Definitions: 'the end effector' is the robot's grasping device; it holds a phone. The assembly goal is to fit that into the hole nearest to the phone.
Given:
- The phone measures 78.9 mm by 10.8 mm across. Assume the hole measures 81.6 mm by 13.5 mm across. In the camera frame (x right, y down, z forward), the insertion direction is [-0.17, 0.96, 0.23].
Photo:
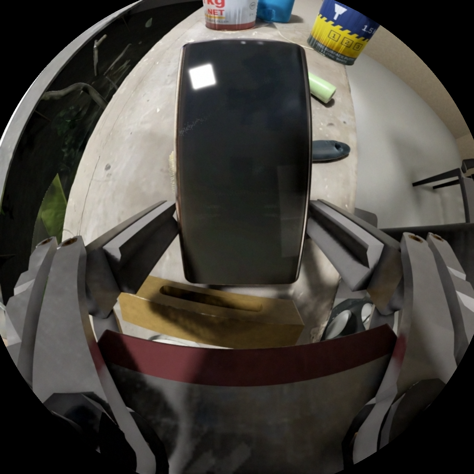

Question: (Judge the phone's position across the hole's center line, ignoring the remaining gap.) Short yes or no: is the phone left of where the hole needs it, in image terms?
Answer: No
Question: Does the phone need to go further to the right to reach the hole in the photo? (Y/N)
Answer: N
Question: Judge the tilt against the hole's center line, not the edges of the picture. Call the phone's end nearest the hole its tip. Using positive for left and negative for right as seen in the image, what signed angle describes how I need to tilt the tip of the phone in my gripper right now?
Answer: 9.2°
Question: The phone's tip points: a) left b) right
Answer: b
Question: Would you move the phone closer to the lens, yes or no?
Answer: No
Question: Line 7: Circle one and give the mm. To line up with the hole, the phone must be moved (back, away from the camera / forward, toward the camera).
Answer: Back, away from the camera, 4.3 mm
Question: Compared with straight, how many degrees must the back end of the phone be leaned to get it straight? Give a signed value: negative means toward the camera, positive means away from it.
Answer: +7.2°
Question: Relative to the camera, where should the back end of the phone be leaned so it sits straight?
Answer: Away from the camera
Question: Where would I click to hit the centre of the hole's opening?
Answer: (210, 299)
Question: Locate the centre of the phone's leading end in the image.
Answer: (241, 281)
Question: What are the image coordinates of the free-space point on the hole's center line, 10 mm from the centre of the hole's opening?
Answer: (211, 288)
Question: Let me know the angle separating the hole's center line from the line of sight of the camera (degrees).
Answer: 55.2
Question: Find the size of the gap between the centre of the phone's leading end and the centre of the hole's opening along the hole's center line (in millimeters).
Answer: 22.1
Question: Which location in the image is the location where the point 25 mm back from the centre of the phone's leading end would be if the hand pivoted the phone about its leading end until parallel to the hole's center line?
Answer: (248, 247)
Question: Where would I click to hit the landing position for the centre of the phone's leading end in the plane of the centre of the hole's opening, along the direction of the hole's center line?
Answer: (236, 307)
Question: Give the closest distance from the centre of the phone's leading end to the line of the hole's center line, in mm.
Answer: 20.8
